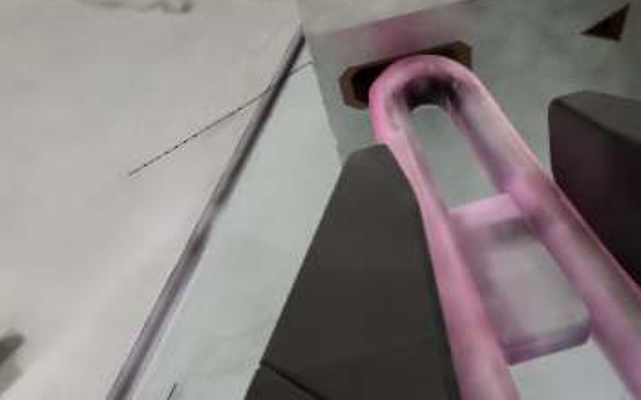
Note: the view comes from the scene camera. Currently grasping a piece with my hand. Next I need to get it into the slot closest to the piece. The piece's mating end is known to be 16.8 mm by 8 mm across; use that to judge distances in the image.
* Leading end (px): [410, 74]
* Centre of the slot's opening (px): [407, 76]
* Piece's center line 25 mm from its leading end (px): [457, 165]
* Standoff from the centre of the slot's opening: 0.001 m
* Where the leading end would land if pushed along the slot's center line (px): [408, 68]
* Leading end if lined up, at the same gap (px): [409, 82]
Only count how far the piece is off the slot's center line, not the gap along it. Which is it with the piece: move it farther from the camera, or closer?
Move it farther from the camera, 2 mm.
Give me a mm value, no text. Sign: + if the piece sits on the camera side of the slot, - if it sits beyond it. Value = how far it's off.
2
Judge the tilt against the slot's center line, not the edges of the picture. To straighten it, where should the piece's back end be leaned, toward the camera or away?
It should be leaned away from the camera.
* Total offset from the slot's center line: 0.002 m
